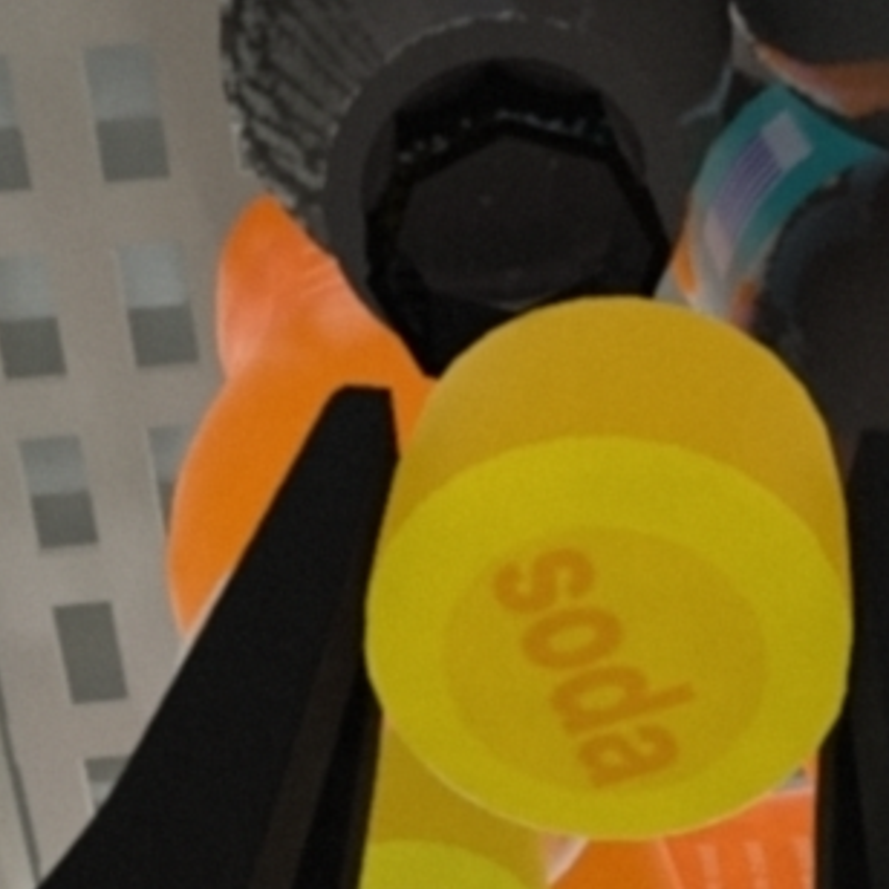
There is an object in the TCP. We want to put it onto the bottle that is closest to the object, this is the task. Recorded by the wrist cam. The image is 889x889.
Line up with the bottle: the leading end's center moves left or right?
left
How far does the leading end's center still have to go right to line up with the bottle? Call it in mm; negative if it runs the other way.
-3.4
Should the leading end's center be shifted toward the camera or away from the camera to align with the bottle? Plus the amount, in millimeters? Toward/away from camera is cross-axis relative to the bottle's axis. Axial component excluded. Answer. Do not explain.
toward, 5.6 mm
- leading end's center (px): (619, 493)
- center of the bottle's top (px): (519, 265)
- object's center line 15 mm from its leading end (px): (608, 624)
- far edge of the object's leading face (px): (657, 670)
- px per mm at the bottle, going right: 13.3
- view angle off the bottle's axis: 21°
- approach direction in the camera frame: [-0.08, -0.45, 0.89]
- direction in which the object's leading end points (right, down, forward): [0.08, -0.49, 0.87]
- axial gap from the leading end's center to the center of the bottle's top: 28.3 mm
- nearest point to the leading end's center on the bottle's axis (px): (550, 428)
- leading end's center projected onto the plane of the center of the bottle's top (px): (577, 323)
